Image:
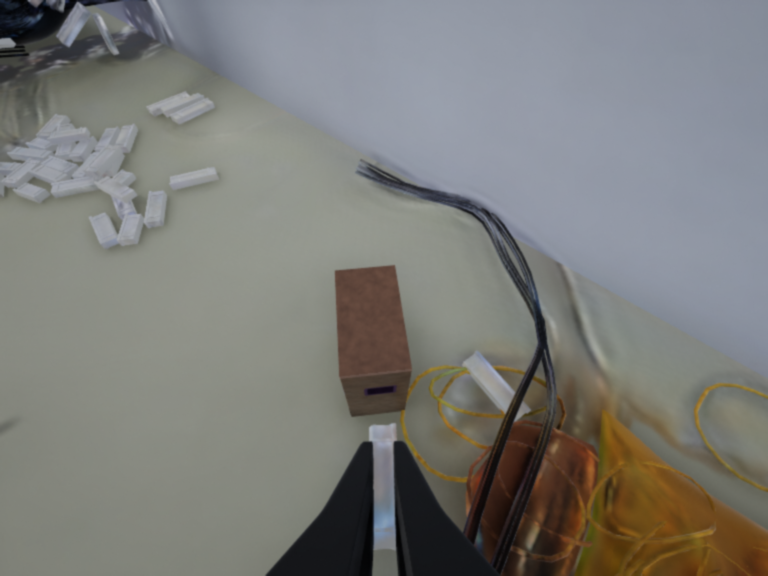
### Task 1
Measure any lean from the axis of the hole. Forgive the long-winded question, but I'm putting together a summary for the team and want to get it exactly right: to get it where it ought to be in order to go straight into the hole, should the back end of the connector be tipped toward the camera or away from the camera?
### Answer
Toward
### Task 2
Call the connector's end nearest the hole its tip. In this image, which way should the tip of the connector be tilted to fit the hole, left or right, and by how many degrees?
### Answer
Left, 5.5 degrees
